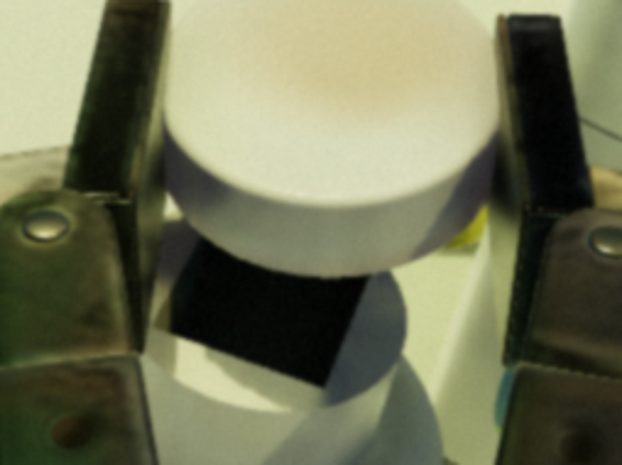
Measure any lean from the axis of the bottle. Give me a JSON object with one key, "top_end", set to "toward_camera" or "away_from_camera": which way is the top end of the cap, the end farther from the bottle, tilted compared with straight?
{"top_end": "toward_camera"}
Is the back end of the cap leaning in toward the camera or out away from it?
toward
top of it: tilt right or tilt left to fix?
right
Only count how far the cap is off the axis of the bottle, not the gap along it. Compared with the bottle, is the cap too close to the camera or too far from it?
Too far
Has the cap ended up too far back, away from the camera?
Yes
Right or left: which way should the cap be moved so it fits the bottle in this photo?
left
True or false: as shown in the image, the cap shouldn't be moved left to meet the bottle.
False
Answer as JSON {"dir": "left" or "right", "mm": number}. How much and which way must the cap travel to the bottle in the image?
{"dir": "left", "mm": 2.9}
